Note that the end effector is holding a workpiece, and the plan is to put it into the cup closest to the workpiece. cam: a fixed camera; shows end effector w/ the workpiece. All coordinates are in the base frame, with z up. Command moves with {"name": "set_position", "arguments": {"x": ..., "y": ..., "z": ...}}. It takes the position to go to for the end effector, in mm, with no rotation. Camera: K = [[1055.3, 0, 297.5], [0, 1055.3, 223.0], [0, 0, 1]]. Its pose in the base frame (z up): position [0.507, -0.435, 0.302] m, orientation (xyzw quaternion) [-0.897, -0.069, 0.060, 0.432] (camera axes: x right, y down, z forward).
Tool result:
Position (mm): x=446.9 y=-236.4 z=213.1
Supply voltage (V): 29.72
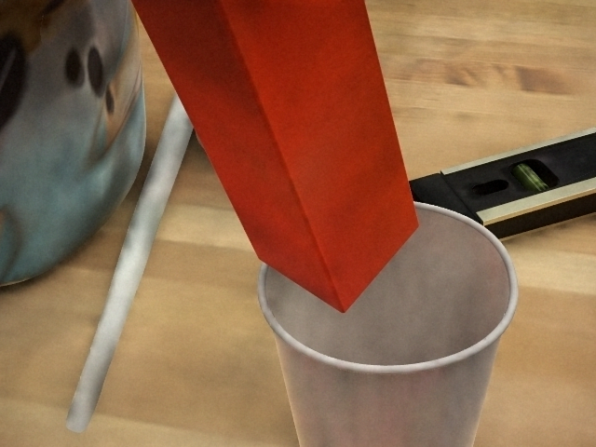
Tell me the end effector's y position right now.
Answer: -236.4
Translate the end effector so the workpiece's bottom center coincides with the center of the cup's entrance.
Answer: {"name": "set_position", "arguments": {"x": 462.3, "y": -240.7, "z": 204.8}}
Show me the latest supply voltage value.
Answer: 29.72 V
